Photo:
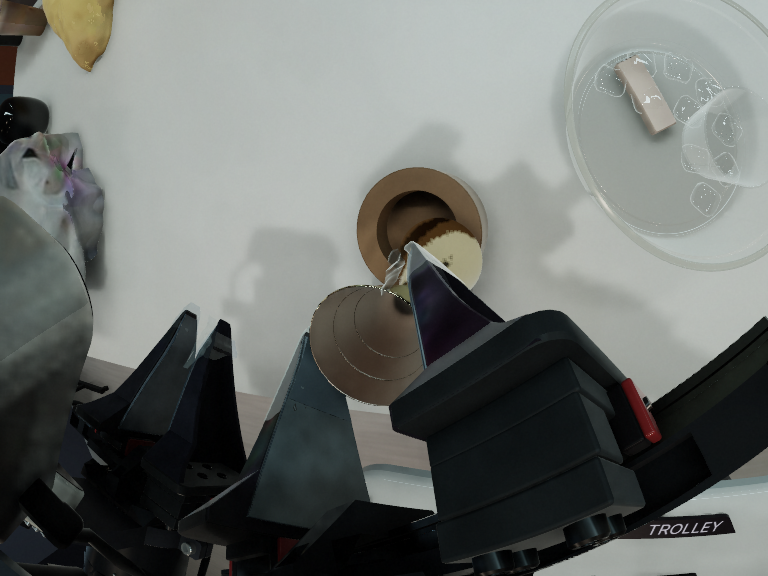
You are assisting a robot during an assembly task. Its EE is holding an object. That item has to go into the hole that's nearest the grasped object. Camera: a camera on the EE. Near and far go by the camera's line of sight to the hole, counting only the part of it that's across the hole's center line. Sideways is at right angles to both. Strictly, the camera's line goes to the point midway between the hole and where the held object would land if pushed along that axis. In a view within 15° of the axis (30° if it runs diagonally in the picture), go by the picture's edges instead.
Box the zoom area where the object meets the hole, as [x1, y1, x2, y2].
[240, 110, 510, 380]
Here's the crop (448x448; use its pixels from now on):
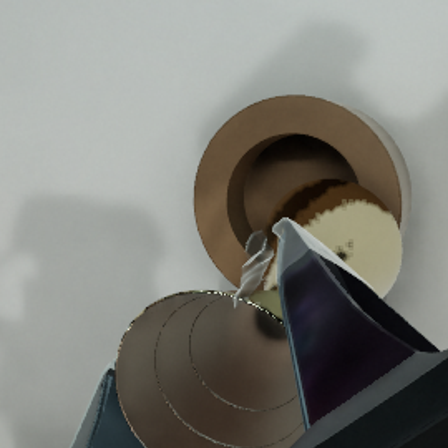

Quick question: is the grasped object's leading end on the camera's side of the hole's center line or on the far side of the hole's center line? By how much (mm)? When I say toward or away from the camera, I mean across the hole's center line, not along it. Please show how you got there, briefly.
Leading end at [331, 249], hole at [292, 204]
Gap along the axis ≈ 2.9 mm
Pushed straight in, it lands at [333, 247]
Its miss has a component of 15.2 px towards the camera
Scale that way ≈ 2.57 px/mm
Offset = 15.2 / 2.57 = 5.9 mm
=> camera's side, 5.9 mm

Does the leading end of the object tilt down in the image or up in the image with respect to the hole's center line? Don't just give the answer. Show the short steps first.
Leading end at [331, 249]
50 mm back along its center line: [300, 288]
If it were straight, that would be at [294, 276]
The difference has a component of 13.0 px down in the image
At about 3.37 px/mm, that's 13.0 / 3.37 = 3.9 mm
Its rear end leans asin(3.9 / 50) = 4° that way, so its leading end points up in the image
=> up
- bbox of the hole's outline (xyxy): [226, 133, 362, 273]
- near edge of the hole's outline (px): [353, 170]
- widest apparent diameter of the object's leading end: 142 px
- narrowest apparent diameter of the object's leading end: 134 px
